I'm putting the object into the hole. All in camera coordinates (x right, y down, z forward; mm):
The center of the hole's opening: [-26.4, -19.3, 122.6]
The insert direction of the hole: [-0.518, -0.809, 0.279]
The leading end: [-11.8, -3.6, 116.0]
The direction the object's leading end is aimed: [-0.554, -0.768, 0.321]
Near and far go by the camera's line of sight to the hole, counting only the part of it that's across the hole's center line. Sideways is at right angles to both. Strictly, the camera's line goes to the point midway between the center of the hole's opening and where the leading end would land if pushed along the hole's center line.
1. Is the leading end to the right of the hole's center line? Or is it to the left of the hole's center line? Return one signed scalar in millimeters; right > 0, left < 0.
4
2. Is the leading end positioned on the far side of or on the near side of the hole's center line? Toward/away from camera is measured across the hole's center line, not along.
Near side
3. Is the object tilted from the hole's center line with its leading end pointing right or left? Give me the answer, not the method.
Left
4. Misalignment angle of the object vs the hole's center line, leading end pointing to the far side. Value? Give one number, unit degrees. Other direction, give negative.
3
